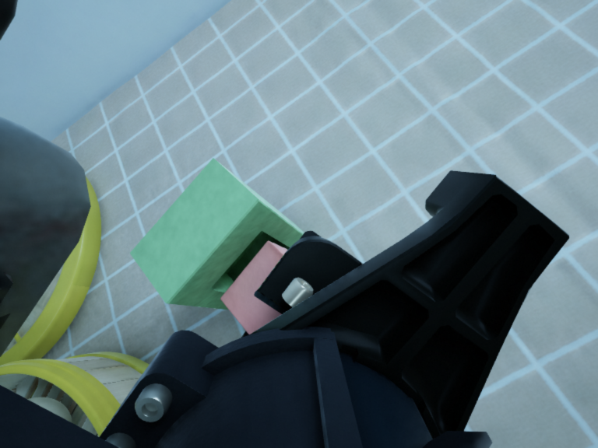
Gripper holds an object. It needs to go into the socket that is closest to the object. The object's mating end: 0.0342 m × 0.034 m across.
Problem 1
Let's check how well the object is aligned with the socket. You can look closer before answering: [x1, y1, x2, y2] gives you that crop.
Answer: [160, 190, 310, 340]
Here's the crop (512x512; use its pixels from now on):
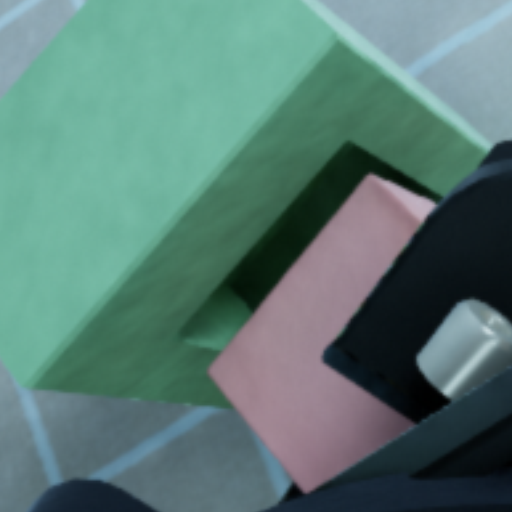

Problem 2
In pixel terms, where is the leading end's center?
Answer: (348, 287)

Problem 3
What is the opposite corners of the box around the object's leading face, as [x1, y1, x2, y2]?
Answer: [201, 170, 471, 384]

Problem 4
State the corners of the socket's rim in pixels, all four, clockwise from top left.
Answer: (347, 139), (444, 197), (297, 364), (169, 340)

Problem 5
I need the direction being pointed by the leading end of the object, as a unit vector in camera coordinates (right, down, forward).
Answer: [-0.67, -0.59, 0.46]

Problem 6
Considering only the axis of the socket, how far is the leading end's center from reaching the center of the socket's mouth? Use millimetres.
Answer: 6.8 mm

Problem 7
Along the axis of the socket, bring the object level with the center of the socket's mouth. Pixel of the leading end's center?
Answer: (318, 256)

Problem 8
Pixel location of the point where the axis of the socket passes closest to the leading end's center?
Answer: (349, 293)

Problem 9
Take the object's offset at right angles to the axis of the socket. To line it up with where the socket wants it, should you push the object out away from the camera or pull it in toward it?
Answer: Push out

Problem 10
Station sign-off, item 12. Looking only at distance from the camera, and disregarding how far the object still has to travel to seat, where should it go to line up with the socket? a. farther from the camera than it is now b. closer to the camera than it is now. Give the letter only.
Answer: a

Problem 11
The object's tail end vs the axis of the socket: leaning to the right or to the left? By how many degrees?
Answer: 0°

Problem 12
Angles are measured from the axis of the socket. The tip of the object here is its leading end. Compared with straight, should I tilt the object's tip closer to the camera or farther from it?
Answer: Closer to the camera.

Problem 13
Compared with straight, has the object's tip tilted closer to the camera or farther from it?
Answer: Farther from the camera.

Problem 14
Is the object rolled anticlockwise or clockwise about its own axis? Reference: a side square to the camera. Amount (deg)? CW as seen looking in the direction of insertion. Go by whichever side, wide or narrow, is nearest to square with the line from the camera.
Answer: anticlockwise, 15°
